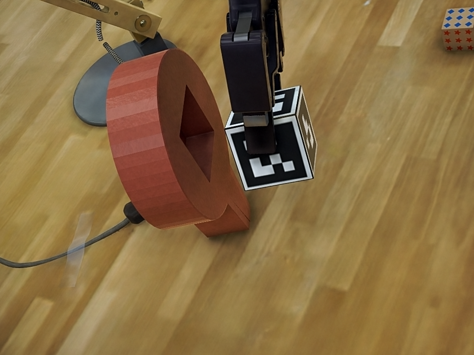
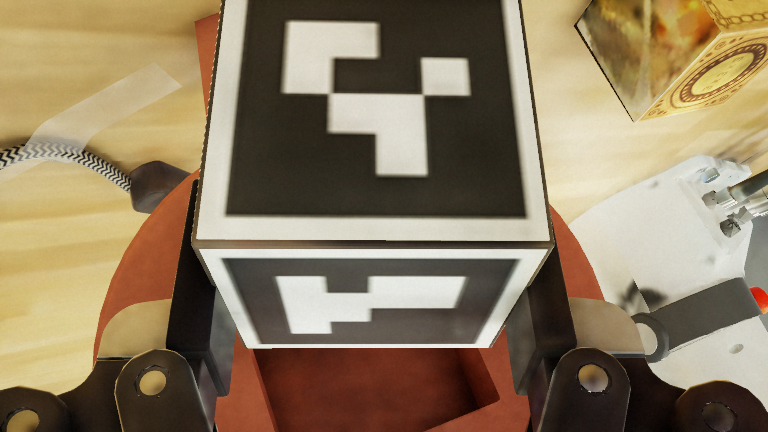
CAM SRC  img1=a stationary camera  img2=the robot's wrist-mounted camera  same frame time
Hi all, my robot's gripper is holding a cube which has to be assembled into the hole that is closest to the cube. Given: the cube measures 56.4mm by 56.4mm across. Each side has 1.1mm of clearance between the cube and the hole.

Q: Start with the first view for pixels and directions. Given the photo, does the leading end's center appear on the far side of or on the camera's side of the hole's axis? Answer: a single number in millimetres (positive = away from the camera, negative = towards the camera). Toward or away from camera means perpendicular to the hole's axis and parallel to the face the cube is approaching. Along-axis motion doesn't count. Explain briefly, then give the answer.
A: The first view: leading end at (239, 144), hole at (198, 133)
The second view: leading end at (368, 236), hole at (360, 337)
Let g be the gap along the axis, d the offset away from the first view's camera, and s the offset downward in the first view
s ≈ 16.4 mm
In the first view it looks 30.4 mm out along the axis: 0.94 g + 0.35 d - 0.01 s = 30.4
In the second view it looks -0.5 mm across the axis (right is positive): -0.95 d + 0.3 s = -0.5
Solving: g = 30.4 mm, d = 5.7 mm
Final answer: 5.7
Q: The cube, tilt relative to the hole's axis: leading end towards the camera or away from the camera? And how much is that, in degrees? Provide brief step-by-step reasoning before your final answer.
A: If it were straight, the cube would be seen about 73° from end-on
It's seen about 75° from end-on
Its back end leans 75 - 73 = 2° away from the camera, so its leading end points towards the camera
Final answer: Towards, 2°
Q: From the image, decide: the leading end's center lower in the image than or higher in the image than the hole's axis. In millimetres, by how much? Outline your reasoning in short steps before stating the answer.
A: Leading end at (239, 144), hole at (198, 133)
Gap along the axis ≈ 30.4 mm
Pushed straight in, it lands at (205, 152)
Its miss has a component of 20.0 px down in the image
Scale that way ≈ 1.22 px/mm
Offset = 20.0 / 1.22 = 16.4 mm
Final answer: Lower, 16.4 mm
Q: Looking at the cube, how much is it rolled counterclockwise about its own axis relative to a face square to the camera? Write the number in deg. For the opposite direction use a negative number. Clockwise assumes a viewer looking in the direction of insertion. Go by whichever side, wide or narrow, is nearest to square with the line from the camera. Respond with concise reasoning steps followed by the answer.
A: Across its leading end, its midline runs from (229, 113) to (249, 174)
Square to the camera, that would run from (232, 110) to (246, 178)
So it's rolled about 25° counterclockwise
Final answer: 25
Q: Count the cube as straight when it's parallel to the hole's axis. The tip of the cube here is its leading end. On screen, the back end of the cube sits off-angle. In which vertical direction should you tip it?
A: Up
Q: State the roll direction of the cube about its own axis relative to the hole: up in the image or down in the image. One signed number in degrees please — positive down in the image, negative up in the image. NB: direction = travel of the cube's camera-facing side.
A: -21
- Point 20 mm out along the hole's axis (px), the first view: (220, 128)
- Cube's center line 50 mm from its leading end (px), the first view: (299, 132)
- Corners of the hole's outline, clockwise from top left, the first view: (186, 83), (214, 131), (209, 183), (179, 136)
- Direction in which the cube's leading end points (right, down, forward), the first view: [-0.95, 0.18, 0.27]
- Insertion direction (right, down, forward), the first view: [-0.93, 0.21, 0.31]
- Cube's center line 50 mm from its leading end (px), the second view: (372, 117)
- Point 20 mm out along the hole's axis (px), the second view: (362, 316)
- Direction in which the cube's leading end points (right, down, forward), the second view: [-0.04, 0.45, 0.89]
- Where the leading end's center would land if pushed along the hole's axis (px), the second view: (364, 277)
